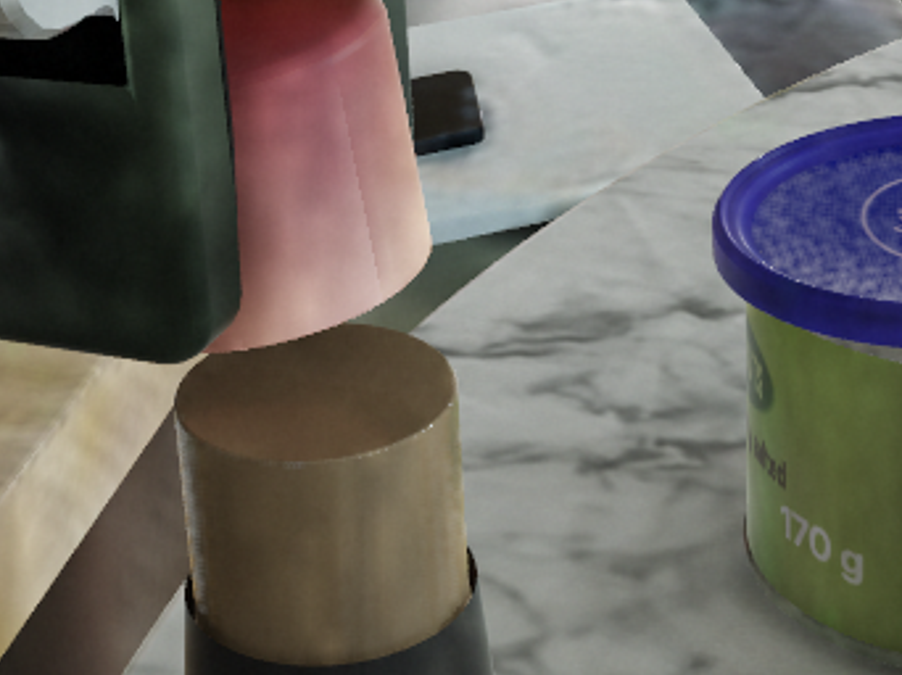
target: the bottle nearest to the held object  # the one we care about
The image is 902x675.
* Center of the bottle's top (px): (315, 388)
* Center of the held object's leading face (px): (266, 276)
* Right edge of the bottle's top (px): (458, 375)
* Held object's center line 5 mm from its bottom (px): (251, 214)
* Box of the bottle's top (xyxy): [174, 320, 457, 462]
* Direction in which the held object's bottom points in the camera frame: [0.20, 0.92, 0.35]
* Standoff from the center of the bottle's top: 0.91 cm
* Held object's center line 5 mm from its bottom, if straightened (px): (261, 214)
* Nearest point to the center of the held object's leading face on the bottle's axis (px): (306, 280)
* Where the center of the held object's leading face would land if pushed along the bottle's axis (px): (275, 384)

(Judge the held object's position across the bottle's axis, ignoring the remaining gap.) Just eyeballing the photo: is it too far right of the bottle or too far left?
It's too far left.

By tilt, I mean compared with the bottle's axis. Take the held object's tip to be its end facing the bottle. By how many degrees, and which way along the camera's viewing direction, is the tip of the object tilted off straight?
4° toward the camera

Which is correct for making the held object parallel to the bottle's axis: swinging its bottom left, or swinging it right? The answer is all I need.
Left

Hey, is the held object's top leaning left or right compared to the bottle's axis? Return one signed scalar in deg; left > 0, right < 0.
8
